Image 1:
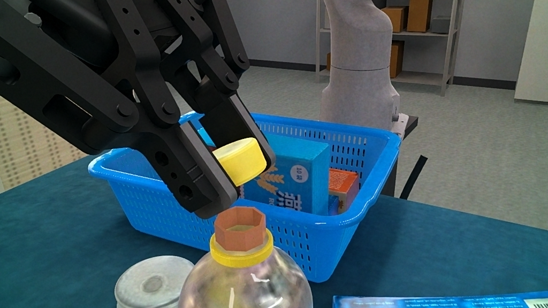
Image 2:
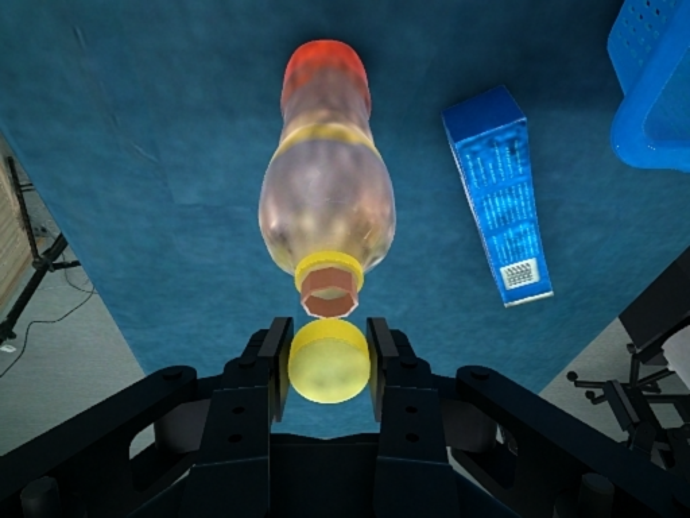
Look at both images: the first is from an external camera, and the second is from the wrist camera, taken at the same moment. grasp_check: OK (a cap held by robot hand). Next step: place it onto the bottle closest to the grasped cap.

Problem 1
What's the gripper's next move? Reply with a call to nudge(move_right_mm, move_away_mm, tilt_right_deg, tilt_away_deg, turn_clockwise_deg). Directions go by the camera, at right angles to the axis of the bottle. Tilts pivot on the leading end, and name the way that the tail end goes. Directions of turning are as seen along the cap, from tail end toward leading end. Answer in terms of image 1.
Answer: nudge(0.0, 0.5, 20, -13, 0)
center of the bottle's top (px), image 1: [240, 219]
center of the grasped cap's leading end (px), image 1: [237, 178]
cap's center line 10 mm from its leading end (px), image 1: [228, 158]
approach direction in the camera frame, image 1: [0.03, 0.92, 0.40]
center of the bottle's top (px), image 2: [329, 303]
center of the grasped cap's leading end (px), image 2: [329, 349]
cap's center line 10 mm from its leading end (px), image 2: [329, 366]
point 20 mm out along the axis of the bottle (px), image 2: [330, 345]
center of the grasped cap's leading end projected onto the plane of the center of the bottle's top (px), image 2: [328, 304]
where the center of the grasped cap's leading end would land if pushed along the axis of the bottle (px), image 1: [240, 219]
